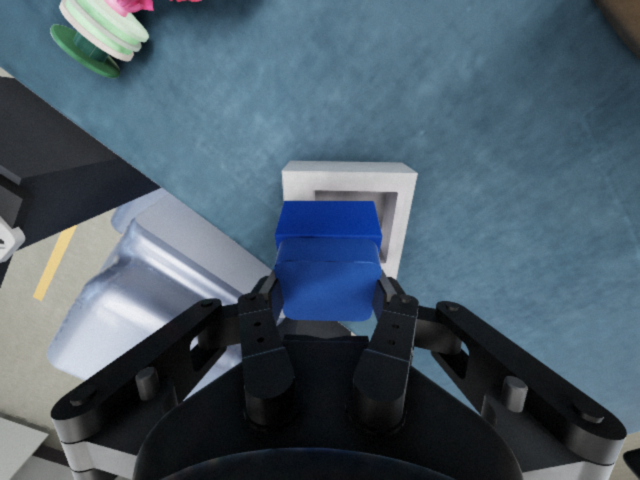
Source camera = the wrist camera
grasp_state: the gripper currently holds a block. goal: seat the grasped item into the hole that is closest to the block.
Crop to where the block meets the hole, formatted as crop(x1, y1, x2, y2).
crop(200, 80, 450, 330)
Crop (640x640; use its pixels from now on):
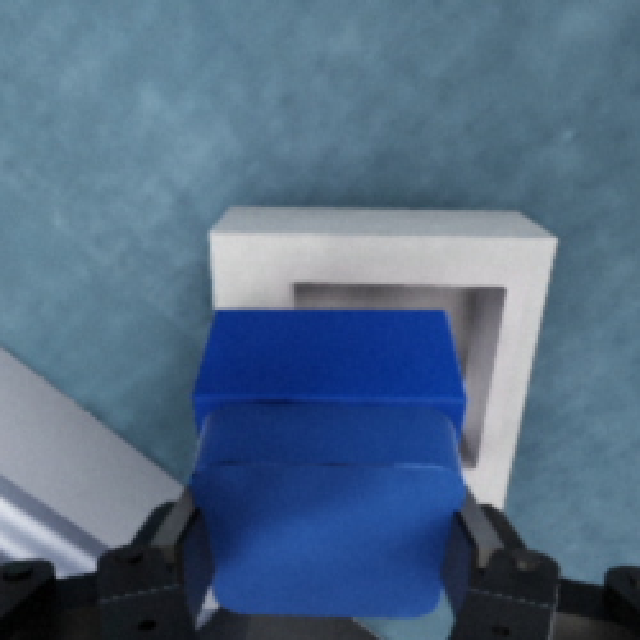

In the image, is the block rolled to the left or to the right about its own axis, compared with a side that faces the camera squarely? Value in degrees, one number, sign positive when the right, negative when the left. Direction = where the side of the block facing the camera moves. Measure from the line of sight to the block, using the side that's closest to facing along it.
-0.6

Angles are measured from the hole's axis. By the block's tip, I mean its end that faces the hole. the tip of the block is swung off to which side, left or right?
right

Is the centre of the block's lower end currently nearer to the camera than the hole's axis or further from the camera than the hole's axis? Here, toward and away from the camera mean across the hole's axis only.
nearer

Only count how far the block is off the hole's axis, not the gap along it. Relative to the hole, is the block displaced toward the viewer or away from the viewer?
Toward the viewer

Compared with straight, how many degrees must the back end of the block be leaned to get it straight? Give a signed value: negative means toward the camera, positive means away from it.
-13.0°

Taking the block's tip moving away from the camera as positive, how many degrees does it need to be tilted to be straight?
13.0°
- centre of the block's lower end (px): [328, 397]
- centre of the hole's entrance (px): [389, 382]
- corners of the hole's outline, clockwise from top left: [288, 282], [507, 286], [476, 469], [289, 464]
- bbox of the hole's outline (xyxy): [288, 282, 507, 469]
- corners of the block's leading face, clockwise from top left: [213, 307], [447, 308], [422, 470], [235, 467]
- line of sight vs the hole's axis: 26.1°
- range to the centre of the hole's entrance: 19.9 cm
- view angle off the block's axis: 40.0°
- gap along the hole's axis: 12 mm
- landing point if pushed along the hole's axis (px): [329, 381]
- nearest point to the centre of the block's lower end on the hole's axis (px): [392, 399]
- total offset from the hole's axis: 20 mm
